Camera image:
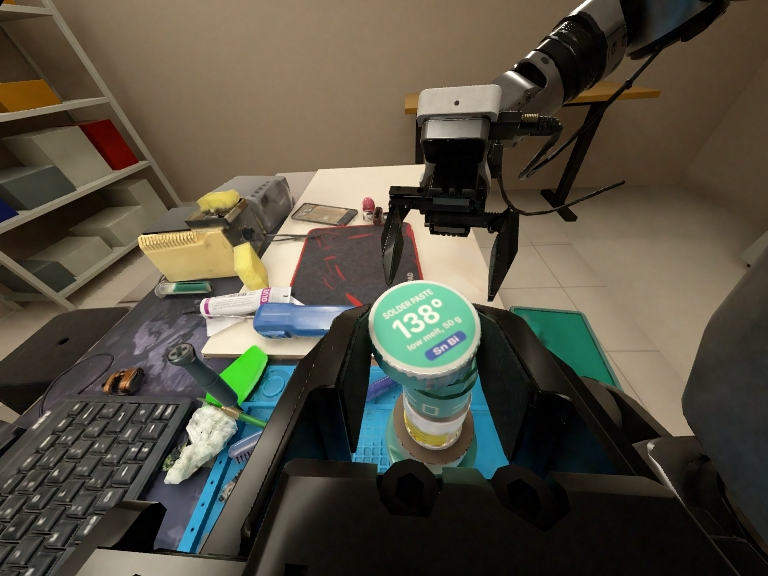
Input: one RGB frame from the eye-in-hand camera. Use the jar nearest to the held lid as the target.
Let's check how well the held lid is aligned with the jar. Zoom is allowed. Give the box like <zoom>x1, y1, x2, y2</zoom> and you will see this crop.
<zoom>310, 260, 540, 490</zoom>
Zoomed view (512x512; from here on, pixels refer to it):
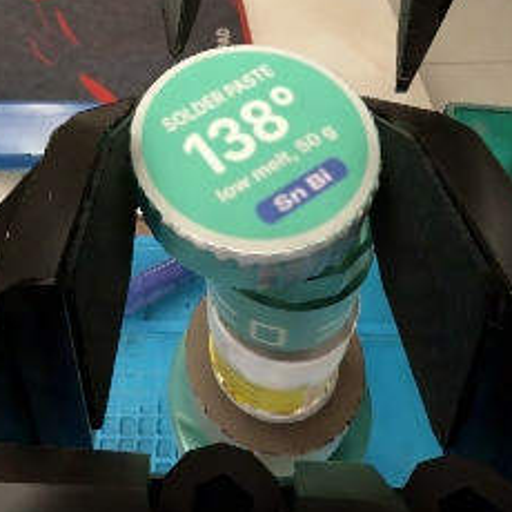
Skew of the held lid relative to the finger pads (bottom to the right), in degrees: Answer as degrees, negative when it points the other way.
-0.6
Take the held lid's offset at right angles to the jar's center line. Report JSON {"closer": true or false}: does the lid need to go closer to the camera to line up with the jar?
{"closer": false}
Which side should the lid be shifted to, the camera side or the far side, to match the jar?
The far side, 7.0 mm.
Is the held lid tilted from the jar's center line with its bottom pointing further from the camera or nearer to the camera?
Further
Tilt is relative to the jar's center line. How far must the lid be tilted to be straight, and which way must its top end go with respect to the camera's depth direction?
4.6 degrees, top end away from the camera
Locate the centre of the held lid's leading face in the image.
(248, 175)
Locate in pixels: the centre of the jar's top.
(290, 200)
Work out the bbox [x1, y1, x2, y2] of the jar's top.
[205, 134, 377, 283]
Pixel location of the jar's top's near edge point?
(283, 281)
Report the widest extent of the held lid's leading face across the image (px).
234 px
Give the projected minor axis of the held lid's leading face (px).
202 px
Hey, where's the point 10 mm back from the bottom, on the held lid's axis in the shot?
(251, 141)
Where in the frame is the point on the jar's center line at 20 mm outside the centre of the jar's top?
(300, 134)
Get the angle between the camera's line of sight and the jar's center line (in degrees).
33.4°
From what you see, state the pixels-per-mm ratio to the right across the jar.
5.4
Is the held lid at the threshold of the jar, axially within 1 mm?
No
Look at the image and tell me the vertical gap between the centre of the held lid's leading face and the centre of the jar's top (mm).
16.2 mm
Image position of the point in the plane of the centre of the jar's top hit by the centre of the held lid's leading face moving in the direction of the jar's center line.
(245, 226)
